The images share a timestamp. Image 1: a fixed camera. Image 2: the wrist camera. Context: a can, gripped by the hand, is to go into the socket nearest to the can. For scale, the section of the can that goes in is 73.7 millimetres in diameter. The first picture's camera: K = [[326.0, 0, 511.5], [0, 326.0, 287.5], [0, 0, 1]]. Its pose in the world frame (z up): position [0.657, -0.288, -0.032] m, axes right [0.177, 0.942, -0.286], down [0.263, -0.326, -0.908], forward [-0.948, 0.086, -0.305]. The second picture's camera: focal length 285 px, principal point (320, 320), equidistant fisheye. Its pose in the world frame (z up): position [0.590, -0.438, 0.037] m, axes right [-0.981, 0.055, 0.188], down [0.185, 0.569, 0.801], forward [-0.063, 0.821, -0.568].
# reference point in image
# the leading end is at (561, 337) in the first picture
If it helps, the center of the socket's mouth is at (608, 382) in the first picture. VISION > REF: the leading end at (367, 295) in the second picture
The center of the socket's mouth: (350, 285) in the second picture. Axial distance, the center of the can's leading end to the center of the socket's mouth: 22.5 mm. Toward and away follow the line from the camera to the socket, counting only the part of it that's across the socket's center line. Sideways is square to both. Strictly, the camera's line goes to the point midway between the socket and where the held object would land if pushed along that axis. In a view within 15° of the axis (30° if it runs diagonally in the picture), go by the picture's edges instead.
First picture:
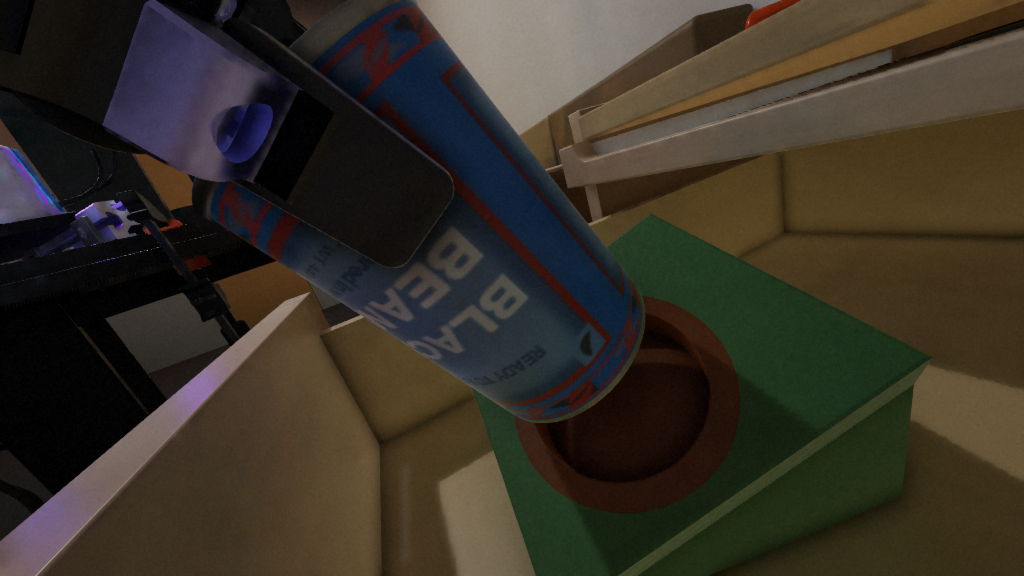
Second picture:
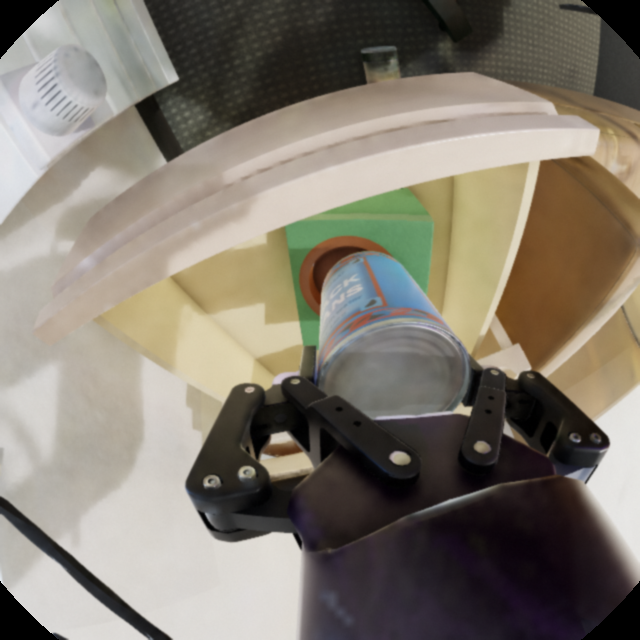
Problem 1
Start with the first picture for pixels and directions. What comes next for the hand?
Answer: Tilt the can's tail end 7.5 deg to the right and 10.9 deg toward the viewer, pivoting on its leading end. Shift the can 3.9 mm to the right and 16.7 mm toward the viewer. Then push it straight in.
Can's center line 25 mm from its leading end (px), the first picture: (524, 302)
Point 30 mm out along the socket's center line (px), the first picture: (583, 349)
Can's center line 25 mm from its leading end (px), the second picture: (371, 309)
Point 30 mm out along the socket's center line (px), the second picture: (345, 303)
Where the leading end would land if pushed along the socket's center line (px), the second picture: (369, 282)
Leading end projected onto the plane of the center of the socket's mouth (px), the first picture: (580, 361)
